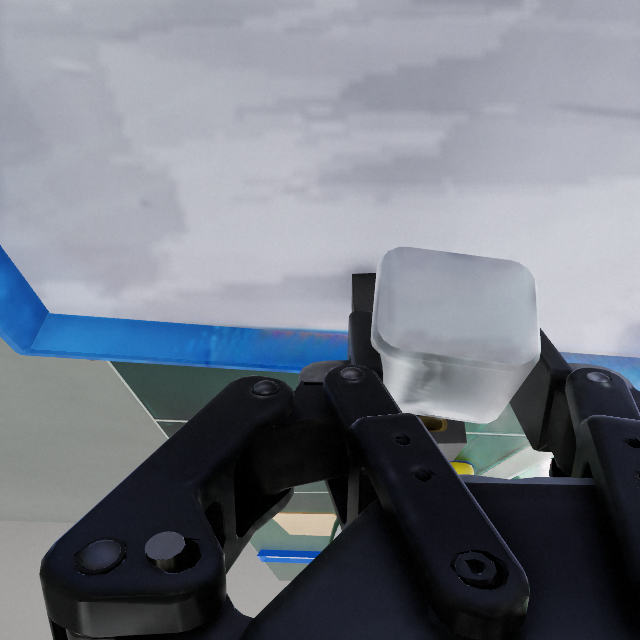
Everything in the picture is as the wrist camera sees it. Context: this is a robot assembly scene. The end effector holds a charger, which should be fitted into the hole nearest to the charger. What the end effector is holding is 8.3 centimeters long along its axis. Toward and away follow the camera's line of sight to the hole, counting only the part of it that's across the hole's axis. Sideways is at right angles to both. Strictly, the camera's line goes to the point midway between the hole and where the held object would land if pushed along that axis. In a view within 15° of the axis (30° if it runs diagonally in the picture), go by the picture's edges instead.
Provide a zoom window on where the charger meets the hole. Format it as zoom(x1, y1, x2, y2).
zoom(340, 320, 490, 470)
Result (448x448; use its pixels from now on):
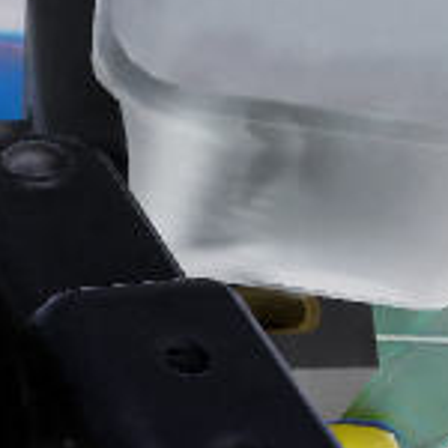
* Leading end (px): [216, 280]
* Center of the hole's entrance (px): [211, 312]
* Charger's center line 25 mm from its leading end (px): [249, 206]
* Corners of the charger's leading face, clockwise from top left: [125, 257], [309, 275], [309, 303], [124, 285]
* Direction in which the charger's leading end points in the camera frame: [0.00, 0.45, 0.89]
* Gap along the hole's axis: 14.8 mm
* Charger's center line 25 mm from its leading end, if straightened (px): [240, 216]
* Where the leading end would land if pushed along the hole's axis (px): [205, 312]

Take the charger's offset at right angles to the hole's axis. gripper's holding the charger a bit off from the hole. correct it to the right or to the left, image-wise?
to the right

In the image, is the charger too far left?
Yes

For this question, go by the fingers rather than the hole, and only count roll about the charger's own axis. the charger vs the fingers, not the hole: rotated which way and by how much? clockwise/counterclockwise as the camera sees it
clockwise, 4.7°

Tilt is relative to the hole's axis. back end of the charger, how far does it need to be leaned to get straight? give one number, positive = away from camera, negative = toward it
-3.2°

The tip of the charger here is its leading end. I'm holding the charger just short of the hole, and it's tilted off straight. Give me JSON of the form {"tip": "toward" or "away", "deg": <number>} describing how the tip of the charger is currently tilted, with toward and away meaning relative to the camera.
{"tip": "toward", "deg": 3.2}

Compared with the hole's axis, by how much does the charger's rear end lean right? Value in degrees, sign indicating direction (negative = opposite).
1.2
